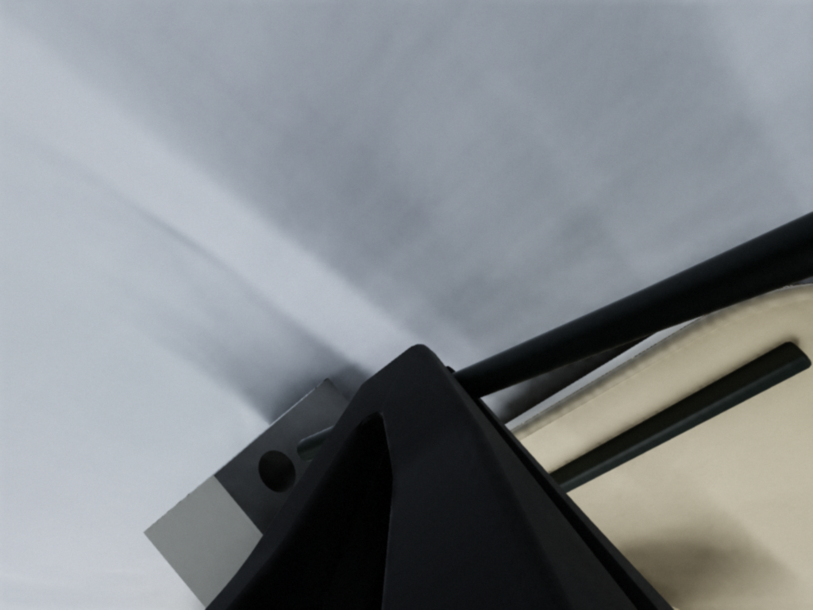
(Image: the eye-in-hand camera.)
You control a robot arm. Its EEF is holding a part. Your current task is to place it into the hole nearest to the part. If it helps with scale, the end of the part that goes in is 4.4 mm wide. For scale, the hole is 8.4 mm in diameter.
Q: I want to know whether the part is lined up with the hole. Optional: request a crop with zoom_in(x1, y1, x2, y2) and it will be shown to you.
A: zoom_in(210, 410, 330, 530)
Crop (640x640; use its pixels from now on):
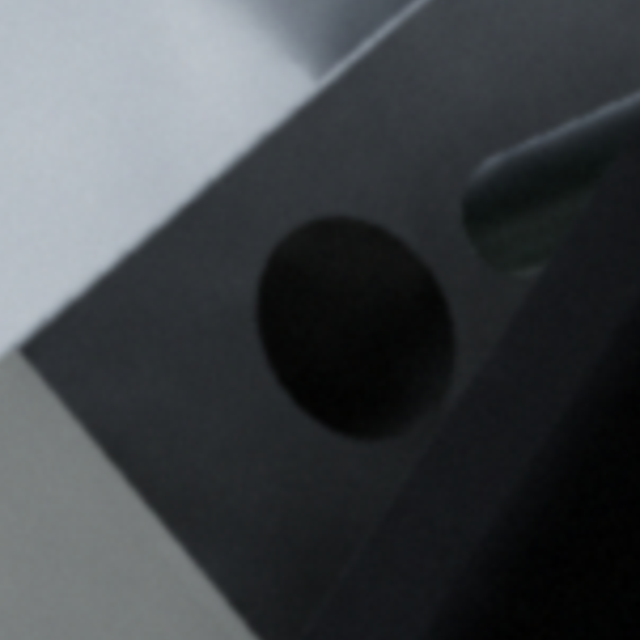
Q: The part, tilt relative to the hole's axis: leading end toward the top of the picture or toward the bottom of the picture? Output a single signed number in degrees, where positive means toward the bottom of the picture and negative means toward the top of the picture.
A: -8.6
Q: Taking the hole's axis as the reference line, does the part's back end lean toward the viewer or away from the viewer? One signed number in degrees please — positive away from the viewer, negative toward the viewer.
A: -11.8
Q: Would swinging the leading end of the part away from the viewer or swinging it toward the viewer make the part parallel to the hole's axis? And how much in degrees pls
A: toward, 11.8°
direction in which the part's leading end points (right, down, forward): [-0.68, 0.41, 0.60]
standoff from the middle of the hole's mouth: 4.9 mm
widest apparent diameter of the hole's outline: 234 px
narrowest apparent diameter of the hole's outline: 186 px
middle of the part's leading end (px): [500, 219]
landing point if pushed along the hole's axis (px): [421, 279]
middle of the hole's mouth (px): [358, 325]
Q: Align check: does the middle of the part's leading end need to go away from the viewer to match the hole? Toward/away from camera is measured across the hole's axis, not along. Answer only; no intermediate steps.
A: no
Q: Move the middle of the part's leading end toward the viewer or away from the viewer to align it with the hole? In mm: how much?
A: toward, 3.6 mm
